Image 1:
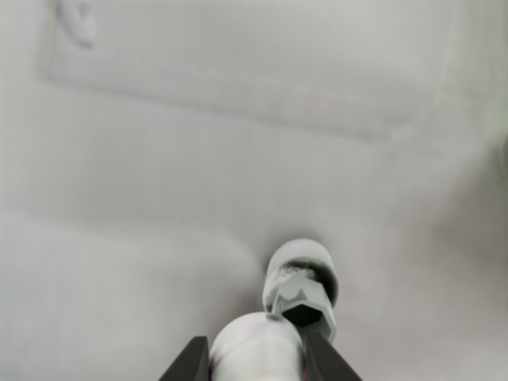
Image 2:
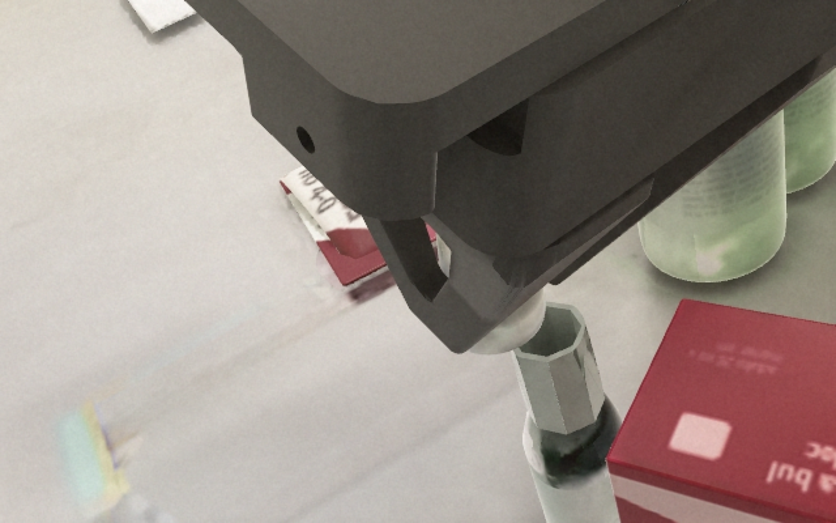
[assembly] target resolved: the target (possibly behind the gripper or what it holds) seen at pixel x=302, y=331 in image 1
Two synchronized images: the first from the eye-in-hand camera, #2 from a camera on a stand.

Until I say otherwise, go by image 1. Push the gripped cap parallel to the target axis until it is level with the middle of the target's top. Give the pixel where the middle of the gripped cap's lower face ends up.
(260,331)

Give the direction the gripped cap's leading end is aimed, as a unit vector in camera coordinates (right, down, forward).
[-0.02, -0.16, 0.99]

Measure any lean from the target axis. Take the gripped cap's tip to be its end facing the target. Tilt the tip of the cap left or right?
Right

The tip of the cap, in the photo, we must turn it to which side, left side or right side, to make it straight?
right

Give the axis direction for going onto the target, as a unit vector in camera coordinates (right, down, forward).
[0.08, -0.08, 0.99]

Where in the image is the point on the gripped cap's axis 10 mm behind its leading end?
(257,375)

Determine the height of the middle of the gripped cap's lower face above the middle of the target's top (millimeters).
14.1

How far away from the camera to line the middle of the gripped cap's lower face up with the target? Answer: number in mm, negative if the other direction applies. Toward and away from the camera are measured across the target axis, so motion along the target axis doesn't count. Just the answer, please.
-1.2

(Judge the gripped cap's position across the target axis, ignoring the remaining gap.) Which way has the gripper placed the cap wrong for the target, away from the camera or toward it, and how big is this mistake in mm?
Away from the camera, 1.2 mm.

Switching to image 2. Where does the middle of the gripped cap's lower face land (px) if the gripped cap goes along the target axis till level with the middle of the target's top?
(508,363)

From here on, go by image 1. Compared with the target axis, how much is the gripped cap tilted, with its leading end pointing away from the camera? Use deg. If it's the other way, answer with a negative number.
-4

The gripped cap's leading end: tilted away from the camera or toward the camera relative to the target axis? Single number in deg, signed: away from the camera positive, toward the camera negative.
-4

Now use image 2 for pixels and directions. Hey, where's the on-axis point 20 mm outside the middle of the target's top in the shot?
(527,259)

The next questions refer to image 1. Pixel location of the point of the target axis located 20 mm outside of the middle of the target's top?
(304,363)

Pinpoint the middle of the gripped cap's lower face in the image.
(256,353)

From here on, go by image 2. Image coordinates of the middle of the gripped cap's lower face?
(493,314)

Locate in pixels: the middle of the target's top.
(546,330)
